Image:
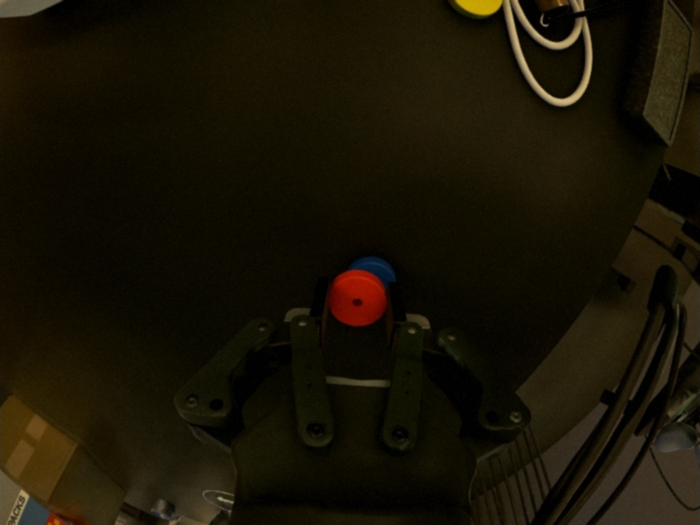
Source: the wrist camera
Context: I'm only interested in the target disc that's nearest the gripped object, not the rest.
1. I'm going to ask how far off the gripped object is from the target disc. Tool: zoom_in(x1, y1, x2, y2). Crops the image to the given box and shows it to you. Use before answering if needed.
zoom_in(310, 210, 430, 330)
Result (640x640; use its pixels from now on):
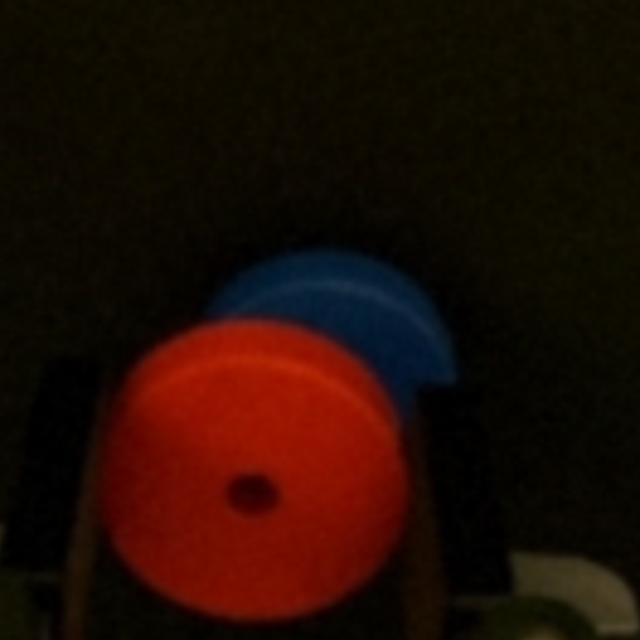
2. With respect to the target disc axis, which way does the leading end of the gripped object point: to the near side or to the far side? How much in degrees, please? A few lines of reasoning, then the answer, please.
If it were straight, the gripped object would be seen about 34° from end-on
It's seen about 32° from end-on
Its back end leans 34 - 32 = 2° to the near side, so its leading end points to the far side
Final answer: 2° to the far side
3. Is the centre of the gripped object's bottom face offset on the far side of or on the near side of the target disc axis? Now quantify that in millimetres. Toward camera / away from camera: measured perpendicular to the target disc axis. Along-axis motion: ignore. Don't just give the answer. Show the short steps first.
Leading end at (253, 450), target disc at (322, 399)
Gap along the axis ≈ 23.7 mm
Pushed straight on, it lands at (255, 347)
Its miss has a component of 52.8 px to the near side
Scale that way ≈ 6.62 px/mm
Offset = 52.8 / 6.62 = 8.0 mm
Final answer: 8.0 mm to the near side
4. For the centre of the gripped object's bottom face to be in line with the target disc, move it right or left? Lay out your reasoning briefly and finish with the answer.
Leading end at (253, 450), target disc at (322, 399)
Gap along the axis ≈ 23.7 mm
Pushed straight on, it lands at (255, 347)
Its miss has a component of 66.3 px left
Scale that way ≈ 7.73 px/mm
Offset = 66.3 / 7.73 = 8.6 mm
Final answer: Right
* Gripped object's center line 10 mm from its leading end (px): (252, 499)
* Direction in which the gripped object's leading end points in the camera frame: [0.03, -0.44, 0.90]
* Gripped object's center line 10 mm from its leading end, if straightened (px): (252, 501)
